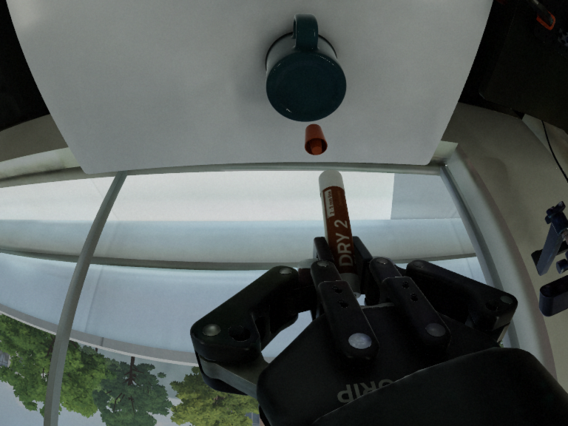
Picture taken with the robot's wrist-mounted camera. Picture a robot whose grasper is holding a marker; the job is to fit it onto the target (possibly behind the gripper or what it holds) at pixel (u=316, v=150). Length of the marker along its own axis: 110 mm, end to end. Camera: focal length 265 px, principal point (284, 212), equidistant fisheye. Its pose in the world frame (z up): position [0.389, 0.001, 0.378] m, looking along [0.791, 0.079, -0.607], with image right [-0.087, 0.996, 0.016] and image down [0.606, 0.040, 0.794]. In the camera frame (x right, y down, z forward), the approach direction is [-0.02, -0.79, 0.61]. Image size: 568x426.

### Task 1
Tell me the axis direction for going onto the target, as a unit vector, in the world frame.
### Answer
[0.00, 0.00, -1.00]
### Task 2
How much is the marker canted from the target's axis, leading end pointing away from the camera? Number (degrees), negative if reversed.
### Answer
1
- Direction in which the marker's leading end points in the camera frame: [0.00, -0.79, 0.61]
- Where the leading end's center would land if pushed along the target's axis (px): (325, 152)
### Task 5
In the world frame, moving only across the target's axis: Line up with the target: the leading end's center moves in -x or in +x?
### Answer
-x
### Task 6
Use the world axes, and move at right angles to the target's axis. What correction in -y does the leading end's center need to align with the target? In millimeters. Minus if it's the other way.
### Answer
7.3
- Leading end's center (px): (330, 177)
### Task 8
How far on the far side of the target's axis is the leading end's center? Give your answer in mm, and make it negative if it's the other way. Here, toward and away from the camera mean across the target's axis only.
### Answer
3.8
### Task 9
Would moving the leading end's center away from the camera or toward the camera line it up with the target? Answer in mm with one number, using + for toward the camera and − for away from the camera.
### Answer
3.8
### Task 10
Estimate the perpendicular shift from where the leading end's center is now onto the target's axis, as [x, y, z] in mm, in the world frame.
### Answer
[-1.5, -7.3, 0.0]
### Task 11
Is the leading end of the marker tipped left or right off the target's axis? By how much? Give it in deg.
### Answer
1° right
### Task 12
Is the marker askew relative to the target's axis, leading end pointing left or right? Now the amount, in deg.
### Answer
1° right
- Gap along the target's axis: 28.5 mm
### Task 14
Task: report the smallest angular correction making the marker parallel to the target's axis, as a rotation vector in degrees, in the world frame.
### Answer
[-1, 0, 0]
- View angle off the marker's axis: 45°
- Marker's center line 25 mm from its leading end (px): (334, 203)
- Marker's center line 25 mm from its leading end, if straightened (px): (334, 203)
